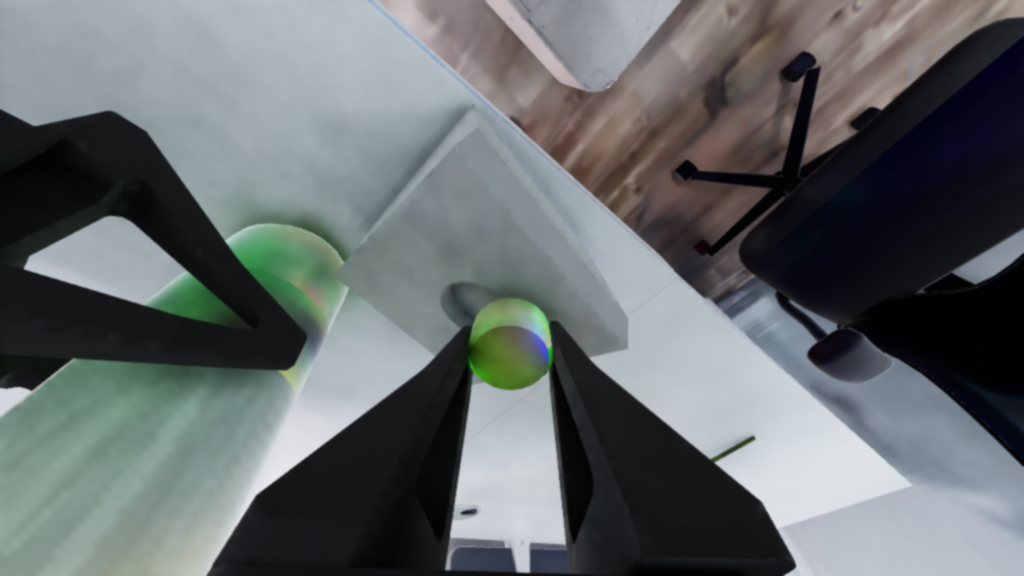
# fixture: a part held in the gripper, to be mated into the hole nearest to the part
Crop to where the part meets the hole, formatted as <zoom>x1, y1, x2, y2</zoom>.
<zoom>400, 120, 700, 420</zoom>
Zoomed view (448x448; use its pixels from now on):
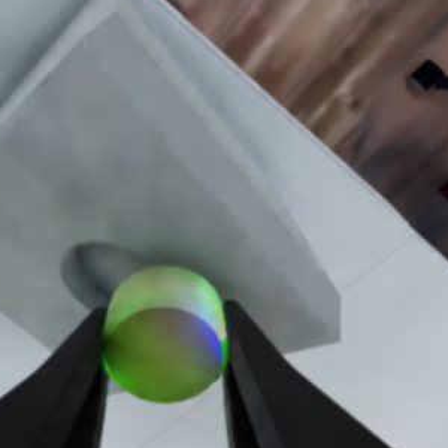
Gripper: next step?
Swing the part's tail end 7° left and 23° farther from the camera, pivoting on its leading end. Shift the part 16.4 mm left and 8.6 mm farther from the camera. Then push it straight in.
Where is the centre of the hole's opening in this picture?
(114, 286)
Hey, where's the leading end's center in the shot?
(165, 317)
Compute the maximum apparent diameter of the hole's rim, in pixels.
119 px
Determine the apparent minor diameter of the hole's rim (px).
73 px
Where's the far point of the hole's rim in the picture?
(103, 317)
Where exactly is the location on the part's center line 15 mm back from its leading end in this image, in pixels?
(164, 352)
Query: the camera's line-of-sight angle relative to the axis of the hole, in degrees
52°
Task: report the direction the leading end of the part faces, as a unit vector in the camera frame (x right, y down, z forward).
[0.02, -0.40, 0.91]
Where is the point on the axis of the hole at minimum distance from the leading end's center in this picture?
(102, 310)
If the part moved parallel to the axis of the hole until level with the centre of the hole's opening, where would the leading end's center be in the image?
(175, 291)
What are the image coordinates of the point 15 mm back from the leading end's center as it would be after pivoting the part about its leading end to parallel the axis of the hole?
(148, 365)
